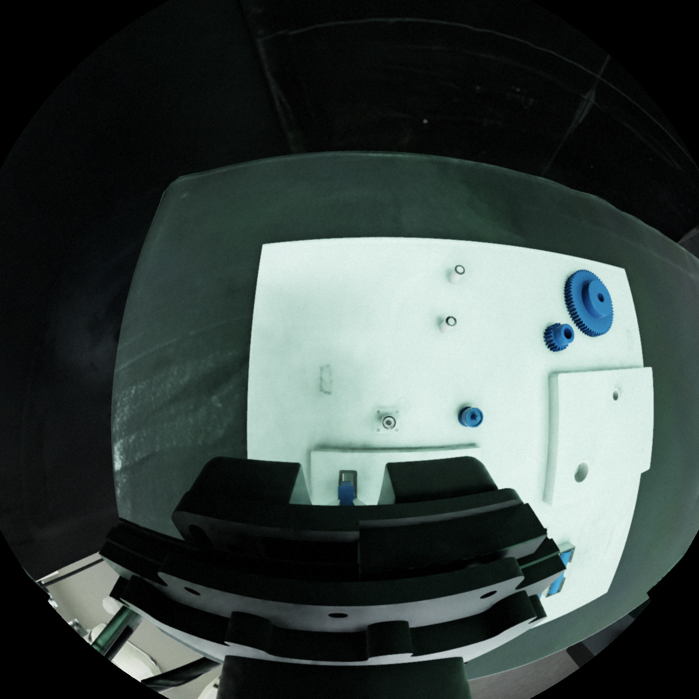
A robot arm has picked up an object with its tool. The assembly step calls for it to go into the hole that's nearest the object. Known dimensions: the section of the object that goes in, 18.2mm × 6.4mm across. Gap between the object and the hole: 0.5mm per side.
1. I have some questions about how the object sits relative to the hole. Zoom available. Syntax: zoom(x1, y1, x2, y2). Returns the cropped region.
zoom(300, 450, 400, 550)
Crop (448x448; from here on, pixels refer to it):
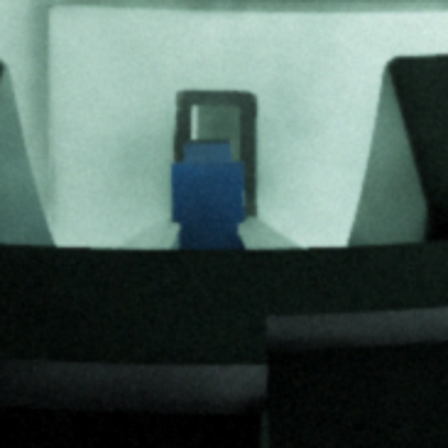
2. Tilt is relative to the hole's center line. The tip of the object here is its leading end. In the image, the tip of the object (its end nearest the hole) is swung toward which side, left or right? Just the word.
left
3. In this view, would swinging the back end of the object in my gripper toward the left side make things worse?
No
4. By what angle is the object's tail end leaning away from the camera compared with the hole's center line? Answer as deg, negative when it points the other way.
7
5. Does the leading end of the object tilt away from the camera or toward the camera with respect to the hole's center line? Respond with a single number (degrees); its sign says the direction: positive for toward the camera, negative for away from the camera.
7
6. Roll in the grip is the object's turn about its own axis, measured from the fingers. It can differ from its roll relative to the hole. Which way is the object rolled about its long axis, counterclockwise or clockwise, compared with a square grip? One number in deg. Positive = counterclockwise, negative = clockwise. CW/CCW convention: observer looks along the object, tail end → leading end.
1
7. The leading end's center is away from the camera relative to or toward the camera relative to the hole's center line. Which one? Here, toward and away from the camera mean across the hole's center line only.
Away
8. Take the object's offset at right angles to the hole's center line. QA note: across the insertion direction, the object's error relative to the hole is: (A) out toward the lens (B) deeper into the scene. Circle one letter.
B
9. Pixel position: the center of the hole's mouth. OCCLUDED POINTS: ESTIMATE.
(215, 165)
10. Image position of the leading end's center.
(209, 194)
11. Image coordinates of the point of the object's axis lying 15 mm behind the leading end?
(209, 246)
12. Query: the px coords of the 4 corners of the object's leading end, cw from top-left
(184, 139), (230, 139), (232, 247), (188, 248)
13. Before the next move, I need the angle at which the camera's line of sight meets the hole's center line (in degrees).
19°
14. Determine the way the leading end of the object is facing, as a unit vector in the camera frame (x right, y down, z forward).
[-0.01, 0.04, 1.00]
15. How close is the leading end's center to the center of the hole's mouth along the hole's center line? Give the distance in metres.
0.0082 m
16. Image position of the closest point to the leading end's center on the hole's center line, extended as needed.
(210, 183)
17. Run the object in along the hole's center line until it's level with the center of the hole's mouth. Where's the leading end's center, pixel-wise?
(213, 176)
